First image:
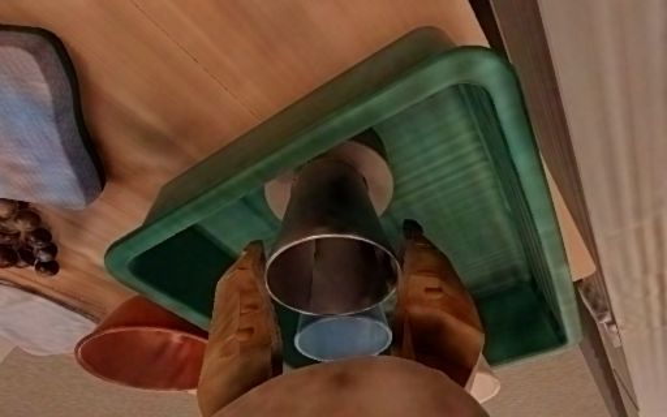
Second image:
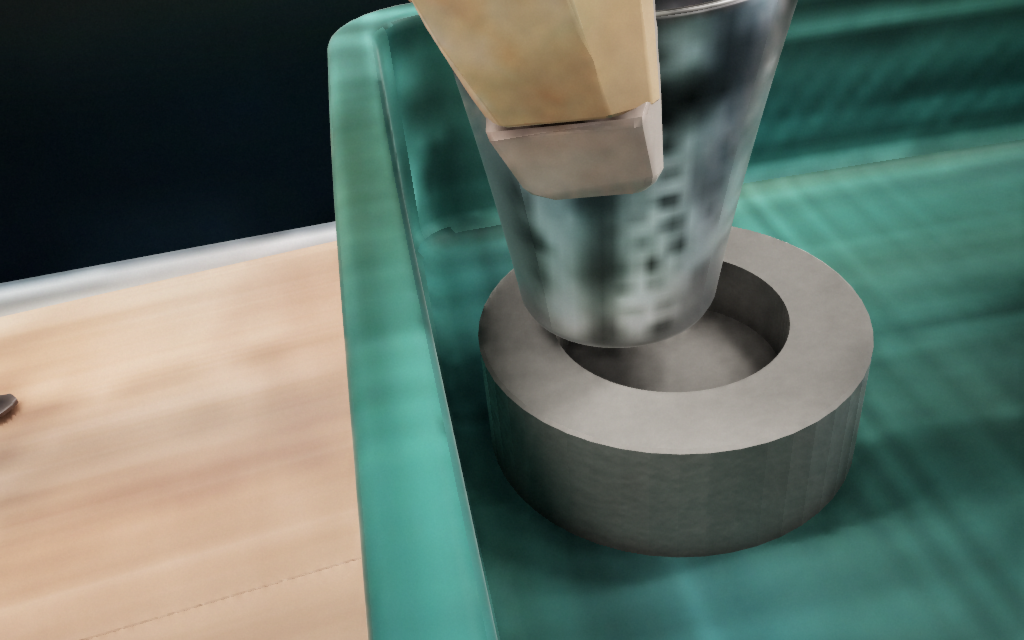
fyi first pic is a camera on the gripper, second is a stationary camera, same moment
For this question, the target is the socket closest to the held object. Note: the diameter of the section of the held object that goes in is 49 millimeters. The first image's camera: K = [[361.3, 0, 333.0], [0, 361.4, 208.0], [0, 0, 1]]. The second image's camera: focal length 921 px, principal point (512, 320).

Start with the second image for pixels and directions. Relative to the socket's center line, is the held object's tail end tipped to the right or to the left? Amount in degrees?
0°
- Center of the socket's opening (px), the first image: (329, 193)
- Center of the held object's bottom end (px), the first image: (329, 183)
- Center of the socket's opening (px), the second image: (669, 316)
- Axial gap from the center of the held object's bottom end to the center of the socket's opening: 5 mm
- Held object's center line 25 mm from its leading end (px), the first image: (329, 209)
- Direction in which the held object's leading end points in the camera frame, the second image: [0.08, 0.80, 0.60]
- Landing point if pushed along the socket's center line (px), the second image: (617, 309)
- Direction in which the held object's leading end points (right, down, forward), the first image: [-0.03, -0.69, 0.72]
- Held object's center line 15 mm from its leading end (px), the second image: (616, 238)
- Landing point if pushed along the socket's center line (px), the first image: (328, 179)

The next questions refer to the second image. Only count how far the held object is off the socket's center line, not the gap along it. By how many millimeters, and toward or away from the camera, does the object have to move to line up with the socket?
3 mm toward the camera.

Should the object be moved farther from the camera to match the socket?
No
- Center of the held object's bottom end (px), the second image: (617, 293)
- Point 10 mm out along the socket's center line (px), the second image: (670, 280)
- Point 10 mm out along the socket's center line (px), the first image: (330, 202)
